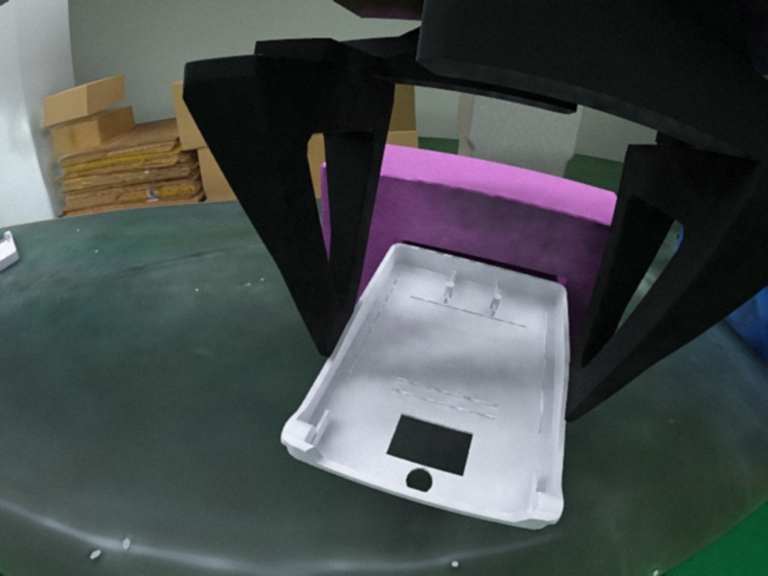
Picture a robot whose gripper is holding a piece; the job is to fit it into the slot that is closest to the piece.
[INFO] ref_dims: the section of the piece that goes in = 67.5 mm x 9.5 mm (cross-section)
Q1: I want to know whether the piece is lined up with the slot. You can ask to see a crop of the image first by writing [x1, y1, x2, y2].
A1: [310, 210, 670, 570]
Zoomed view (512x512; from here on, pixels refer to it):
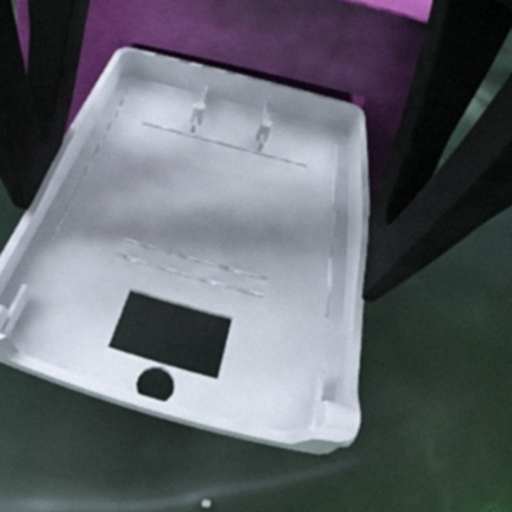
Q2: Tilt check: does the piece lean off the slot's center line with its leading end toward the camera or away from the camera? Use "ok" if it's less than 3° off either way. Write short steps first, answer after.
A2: Leading end at (239, 87)
50 mm back along its center line: (202, 233)
If it were straight, that would be at (204, 222)
The difference has a component of 11.9 px away from the camera
At about 3.47 px/mm, that's 11.9 / 3.47 = 3.4 mm
Its rear end leans asin(3.4 / 50) = 4° that way, so its leading end points toward the camera
Answer: toward
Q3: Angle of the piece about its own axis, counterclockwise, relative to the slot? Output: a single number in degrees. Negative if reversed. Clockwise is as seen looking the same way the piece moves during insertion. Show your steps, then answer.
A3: Across its leading end, its midline runs from (121, 58) to (355, 118)
Matched to the slot, that would run from (121, 60) to (356, 116)
So it's rolled about 1° clockwise
Answer: -1
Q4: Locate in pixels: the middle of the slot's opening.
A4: (238, 83)
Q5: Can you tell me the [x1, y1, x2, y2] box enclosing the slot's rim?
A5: [116, 39, 366, 128]
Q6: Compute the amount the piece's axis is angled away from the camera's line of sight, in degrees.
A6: 36°
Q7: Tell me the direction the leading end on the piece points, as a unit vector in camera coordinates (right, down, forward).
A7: [0.33, -0.60, 0.73]
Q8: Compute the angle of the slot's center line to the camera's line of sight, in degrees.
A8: 31°
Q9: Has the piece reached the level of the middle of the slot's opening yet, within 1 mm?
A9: yes
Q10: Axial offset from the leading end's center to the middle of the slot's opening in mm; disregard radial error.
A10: 0.9 mm
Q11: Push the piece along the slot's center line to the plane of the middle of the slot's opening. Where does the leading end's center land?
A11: (239, 86)
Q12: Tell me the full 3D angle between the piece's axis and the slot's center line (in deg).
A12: 4°
